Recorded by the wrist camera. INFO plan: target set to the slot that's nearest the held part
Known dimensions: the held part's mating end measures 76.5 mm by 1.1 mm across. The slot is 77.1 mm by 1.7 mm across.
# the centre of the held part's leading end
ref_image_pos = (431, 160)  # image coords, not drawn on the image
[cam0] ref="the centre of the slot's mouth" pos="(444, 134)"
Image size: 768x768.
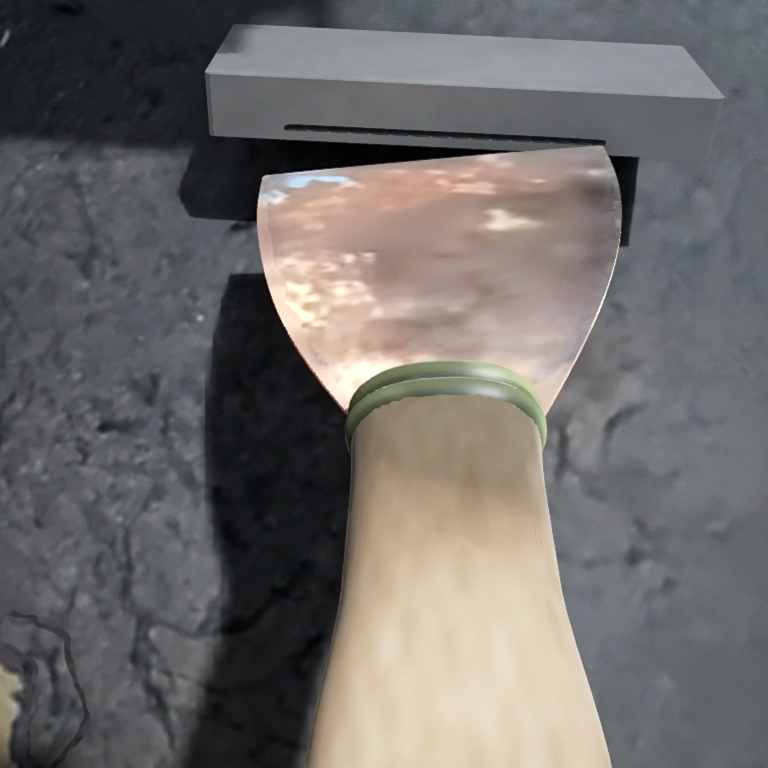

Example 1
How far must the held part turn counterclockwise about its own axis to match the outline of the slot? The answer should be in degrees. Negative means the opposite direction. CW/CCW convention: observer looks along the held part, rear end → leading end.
-8
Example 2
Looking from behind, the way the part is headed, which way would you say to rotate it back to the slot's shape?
Clockwise.
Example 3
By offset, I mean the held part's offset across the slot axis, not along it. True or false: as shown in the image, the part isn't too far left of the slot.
False
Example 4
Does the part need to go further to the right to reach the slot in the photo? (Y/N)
Y
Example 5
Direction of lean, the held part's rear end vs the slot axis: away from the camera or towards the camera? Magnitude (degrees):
0 degrees
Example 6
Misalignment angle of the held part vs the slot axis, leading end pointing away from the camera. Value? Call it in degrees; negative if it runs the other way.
0
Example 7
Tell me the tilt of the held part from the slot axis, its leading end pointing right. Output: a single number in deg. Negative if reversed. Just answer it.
0
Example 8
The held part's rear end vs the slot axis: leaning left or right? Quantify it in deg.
0 degrees
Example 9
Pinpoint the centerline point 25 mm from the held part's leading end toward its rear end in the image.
(432, 208)
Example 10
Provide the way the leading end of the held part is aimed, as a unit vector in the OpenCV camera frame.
[0.03, -0.59, 0.81]
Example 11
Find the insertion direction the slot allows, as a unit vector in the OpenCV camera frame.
[0.03, -0.59, 0.81]
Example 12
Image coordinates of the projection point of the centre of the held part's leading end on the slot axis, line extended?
(446, 160)
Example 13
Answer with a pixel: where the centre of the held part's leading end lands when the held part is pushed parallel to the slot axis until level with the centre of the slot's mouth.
(430, 135)
